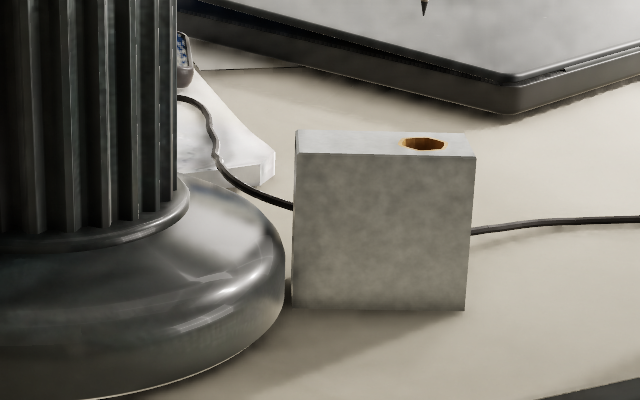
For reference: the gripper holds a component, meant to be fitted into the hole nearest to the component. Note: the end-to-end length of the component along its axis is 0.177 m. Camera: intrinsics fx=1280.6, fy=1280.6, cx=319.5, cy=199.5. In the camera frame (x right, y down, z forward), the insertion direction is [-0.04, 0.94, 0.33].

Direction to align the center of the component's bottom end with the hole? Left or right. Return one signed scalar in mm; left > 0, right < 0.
-2
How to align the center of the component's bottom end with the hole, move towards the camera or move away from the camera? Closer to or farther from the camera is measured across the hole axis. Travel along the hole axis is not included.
away
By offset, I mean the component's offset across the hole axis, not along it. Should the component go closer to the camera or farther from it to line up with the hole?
Farther
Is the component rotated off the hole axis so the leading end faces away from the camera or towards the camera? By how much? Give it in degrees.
0°
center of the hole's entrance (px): [423, 143]
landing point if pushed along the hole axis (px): [414, 151]
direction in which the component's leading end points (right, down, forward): [-0.05, 0.94, 0.33]
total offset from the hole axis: 8 mm
